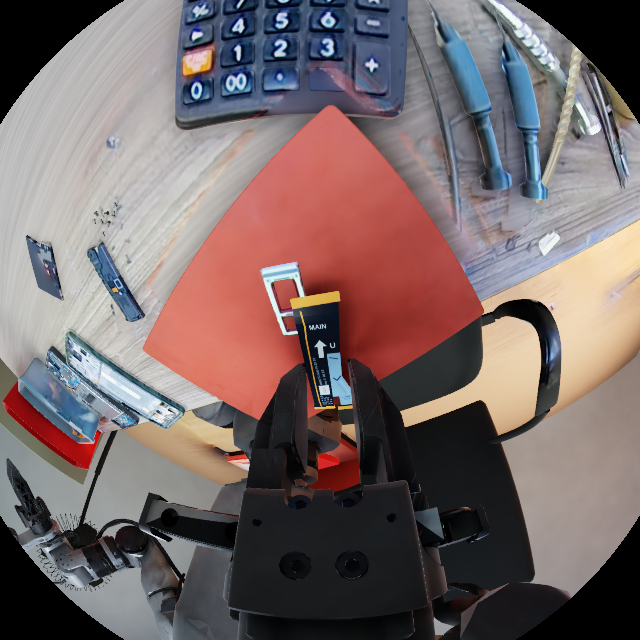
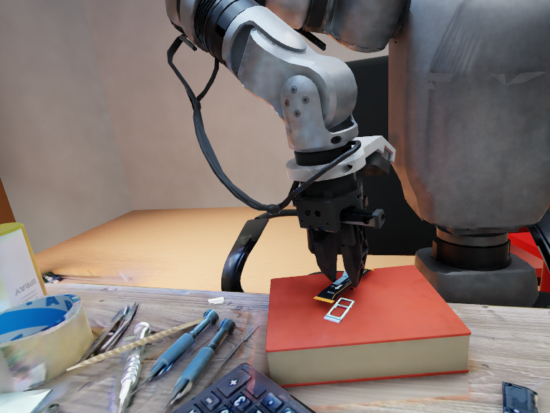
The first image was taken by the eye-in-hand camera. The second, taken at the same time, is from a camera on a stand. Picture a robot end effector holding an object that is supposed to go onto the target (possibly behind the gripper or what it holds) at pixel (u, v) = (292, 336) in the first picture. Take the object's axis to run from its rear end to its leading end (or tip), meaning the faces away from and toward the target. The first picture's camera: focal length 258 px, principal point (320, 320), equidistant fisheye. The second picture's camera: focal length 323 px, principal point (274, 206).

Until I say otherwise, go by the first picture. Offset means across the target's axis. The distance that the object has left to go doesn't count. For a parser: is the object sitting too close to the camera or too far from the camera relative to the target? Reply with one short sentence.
It is too far from the camera.
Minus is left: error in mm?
16 mm
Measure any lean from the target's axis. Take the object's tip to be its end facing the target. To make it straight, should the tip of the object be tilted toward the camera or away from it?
The tip should be tilted 5° away from the camera.
